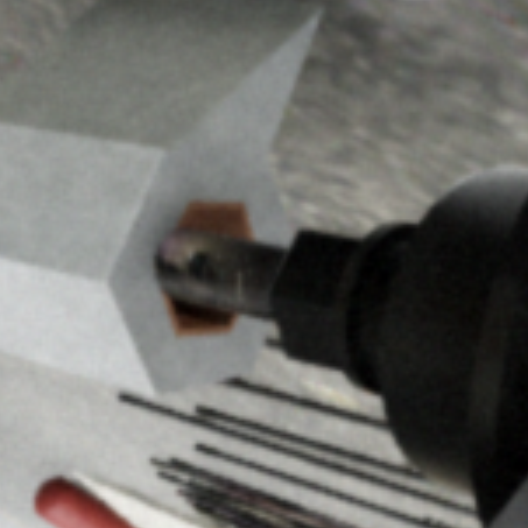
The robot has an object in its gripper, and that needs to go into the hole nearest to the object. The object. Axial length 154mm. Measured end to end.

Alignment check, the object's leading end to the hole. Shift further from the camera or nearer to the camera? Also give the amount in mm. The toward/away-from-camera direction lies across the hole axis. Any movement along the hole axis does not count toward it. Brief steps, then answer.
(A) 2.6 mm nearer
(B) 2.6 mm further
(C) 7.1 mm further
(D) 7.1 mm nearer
Leading end at [174, 262], hole at [210, 268]
Gap along the axis ≈ 1.5 mm
Pushed straight in, it lands at [165, 259]
Its miss has a component of 46.3 px nearer to the camera
Scale that way ≈ 6.48 px/mm
Offset = 46.3 / 6.48 = 7.1 mm
Final answer: C

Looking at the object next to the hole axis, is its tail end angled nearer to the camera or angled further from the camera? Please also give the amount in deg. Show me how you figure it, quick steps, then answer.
If it were straight, the object would be seen about 46° from end-on
It's seen about 45° from end-on
Its tail end leans 46 - 45 = 1° nearer to the camera, so its leading end points further from the camera
Final answer: nearer, 1 degree
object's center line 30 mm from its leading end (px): [400, 310]
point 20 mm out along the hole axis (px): [352, 300]
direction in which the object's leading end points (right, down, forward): [-0.77, -0.18, 0.61]
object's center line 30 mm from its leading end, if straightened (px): [402, 312]
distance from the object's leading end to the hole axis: 7.1 mm
